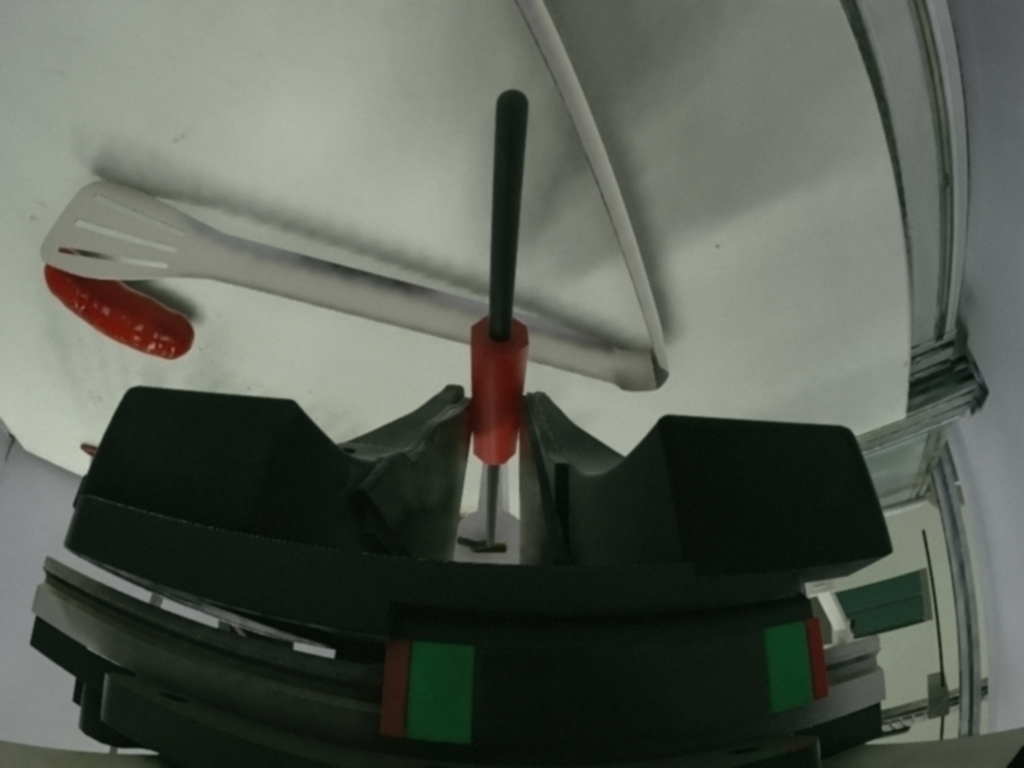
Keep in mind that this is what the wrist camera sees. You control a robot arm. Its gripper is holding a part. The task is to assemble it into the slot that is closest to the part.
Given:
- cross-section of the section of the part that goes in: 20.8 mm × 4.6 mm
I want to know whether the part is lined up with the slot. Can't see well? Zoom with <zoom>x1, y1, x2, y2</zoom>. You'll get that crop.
<zoom>380, 480, 530, 630</zoom>
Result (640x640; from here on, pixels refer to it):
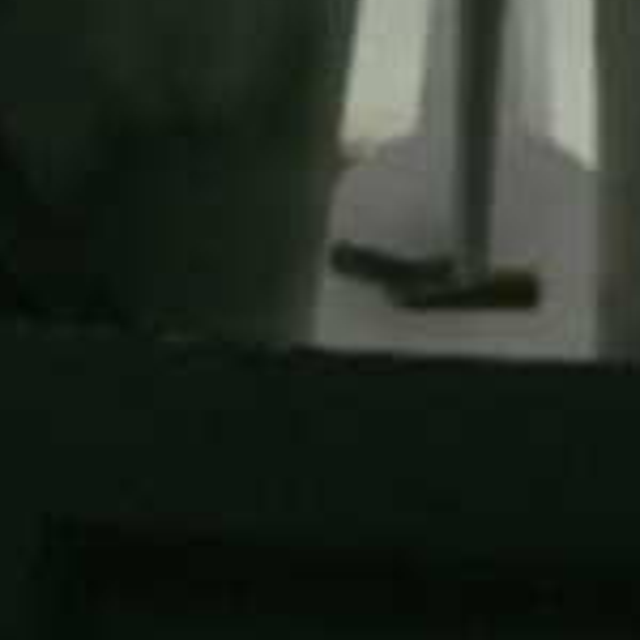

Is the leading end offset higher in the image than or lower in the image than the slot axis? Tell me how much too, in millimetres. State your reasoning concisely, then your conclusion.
Leading end at (411, 286), slot at (461, 290)
Gap along the axis ≈ 15.3 mm
Pushed straight in, it lands at (441, 304)
Its miss has a component of 13.8 px toward the bottom of the picture
Scale that way ≈ 6.84 px/mm
Offset = 13.8 / 6.84 = 2.0 mm
Answer: Lower, 2.0 mm

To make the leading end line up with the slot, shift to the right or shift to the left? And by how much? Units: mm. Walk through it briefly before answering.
Leading end at (411, 286), slot at (461, 290)
Gap along the axis ≈ 15.3 mm
Pushed straight in, it lands at (441, 304)
Its miss has a component of 20.0 px to the left
Scale that way ≈ 6.86 px/mm
Offset = 20.0 / 6.86 = 2.9 mm
Answer: Right, 2.9 mm

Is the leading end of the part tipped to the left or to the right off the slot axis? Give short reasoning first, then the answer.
Leading end at (411, 286)
50 mm back along its center line: (405, 147)
If it were straight, that would be at (288, 207)
The difference has a component of 109.1 px to the right
At about 8.59 px/mm, that's 109.1 / 8.59 = 12.7 mm
Its back end leans asin(12.7 / 50) = 15° that way, so its leading end points to the left
Answer: Left

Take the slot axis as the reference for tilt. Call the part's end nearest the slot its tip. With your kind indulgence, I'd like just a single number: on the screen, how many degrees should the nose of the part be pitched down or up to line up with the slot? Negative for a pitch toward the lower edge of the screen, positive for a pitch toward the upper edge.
+8°

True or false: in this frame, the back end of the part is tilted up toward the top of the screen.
True

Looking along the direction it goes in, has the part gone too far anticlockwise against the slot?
Yes

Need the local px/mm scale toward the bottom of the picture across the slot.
6.8

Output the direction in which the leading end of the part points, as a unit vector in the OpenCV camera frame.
[-0.06, 0.62, 0.78]

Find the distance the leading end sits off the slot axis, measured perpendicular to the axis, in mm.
3.5 mm
